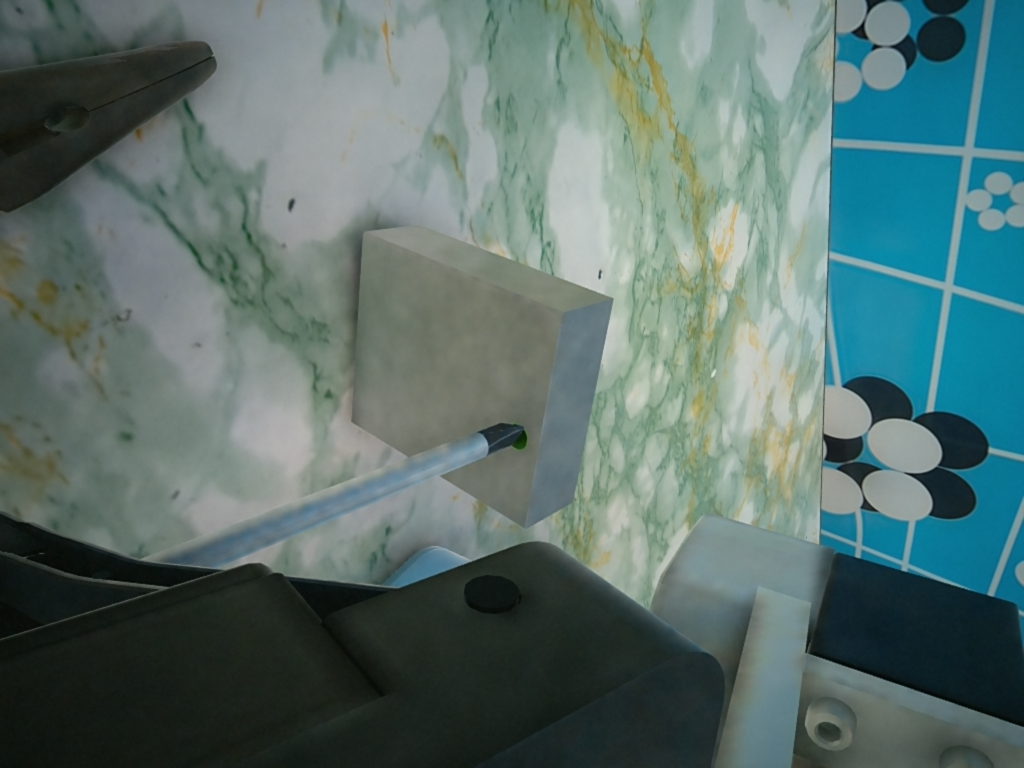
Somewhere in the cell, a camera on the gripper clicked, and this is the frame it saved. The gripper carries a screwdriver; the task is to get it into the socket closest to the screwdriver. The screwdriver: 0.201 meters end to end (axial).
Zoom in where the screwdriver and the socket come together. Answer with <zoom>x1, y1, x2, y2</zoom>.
<zoom>440, 310, 620, 490</zoom>
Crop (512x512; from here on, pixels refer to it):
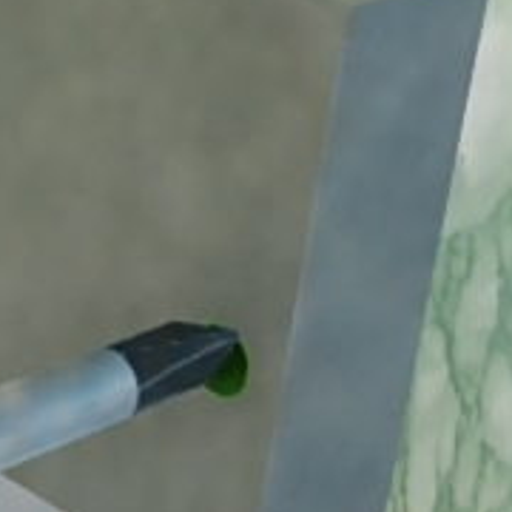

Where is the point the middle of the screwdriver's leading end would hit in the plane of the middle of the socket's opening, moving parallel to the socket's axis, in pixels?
(279, 316)

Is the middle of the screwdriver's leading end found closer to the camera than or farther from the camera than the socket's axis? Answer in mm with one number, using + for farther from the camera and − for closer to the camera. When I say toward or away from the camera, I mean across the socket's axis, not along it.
-8.9

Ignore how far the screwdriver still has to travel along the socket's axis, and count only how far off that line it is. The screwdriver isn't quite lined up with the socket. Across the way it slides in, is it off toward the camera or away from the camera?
toward

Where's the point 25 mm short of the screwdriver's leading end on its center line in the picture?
(21, 419)

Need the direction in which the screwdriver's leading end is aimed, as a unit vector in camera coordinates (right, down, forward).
[0.66, -0.22, 0.71]

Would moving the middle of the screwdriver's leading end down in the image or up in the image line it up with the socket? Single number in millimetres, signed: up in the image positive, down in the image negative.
-1.5

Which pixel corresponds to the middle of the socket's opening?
(218, 360)

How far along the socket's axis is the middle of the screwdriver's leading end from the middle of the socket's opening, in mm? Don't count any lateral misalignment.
6.1 mm

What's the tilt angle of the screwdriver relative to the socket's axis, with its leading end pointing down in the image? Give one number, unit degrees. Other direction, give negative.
1

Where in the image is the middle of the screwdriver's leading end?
(234, 335)

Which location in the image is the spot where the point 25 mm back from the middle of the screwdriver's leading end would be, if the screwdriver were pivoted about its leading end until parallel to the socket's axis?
(26, 424)
